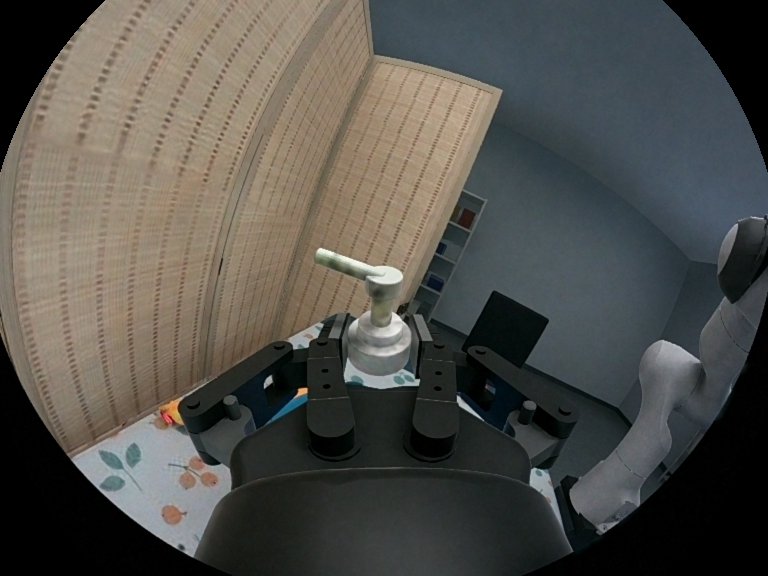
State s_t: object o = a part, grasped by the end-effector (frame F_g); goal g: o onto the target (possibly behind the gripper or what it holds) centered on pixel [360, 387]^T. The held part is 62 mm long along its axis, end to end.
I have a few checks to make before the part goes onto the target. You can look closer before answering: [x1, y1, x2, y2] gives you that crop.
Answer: [340, 290, 470, 420]
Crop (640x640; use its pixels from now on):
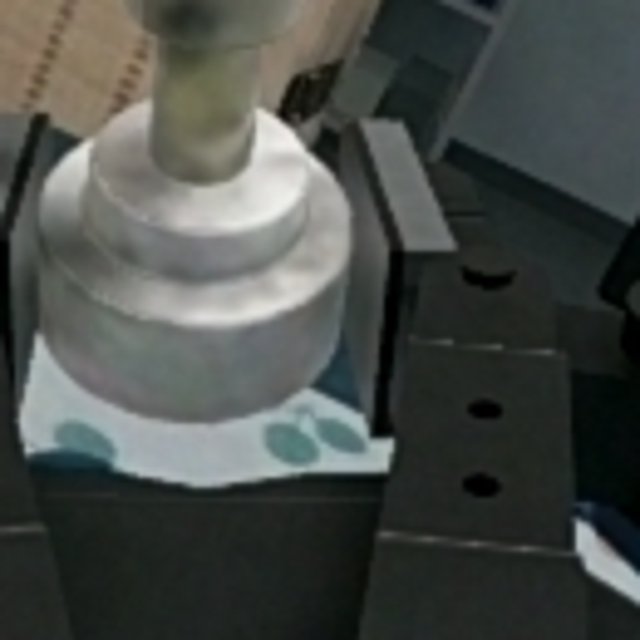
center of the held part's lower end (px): (188, 312)
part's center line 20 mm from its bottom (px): (198, 185)
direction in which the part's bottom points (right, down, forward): [-0.07, 0.85, 0.52]
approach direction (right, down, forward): [-0.40, 0.89, 0.24]
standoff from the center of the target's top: 29.0 mm
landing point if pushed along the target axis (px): (99, 490)
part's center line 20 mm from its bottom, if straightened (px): (257, 171)
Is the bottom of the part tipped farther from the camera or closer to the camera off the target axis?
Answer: farther
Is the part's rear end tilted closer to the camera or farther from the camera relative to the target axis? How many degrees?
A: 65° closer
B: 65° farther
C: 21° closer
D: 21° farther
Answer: C
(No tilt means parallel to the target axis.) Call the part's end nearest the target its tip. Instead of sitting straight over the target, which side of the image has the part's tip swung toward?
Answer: Right
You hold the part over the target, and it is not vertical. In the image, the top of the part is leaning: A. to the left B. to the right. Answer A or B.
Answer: A
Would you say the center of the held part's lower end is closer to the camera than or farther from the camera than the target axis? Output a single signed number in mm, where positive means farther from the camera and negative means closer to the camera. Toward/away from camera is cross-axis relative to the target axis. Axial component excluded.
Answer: -2.4
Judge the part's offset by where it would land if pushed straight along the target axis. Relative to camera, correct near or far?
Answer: Far
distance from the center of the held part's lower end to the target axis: 2.5 mm
